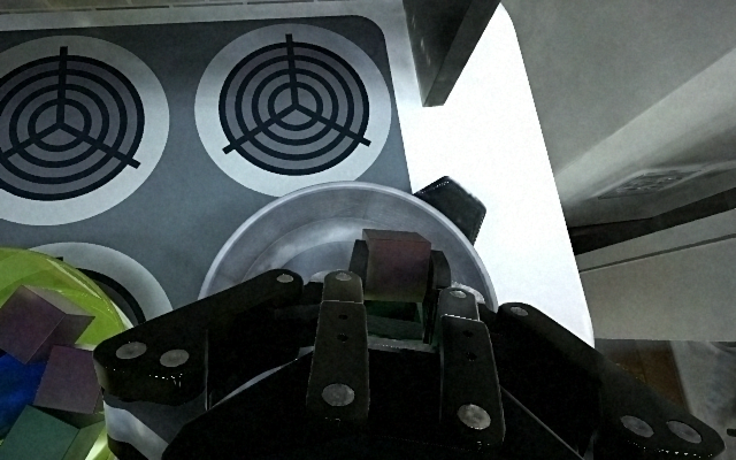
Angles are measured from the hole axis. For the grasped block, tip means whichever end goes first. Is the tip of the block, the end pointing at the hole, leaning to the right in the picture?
Yes

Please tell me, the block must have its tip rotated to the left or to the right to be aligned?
To the left.

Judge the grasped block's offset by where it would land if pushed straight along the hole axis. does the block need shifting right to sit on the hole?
yes

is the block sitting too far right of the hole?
no
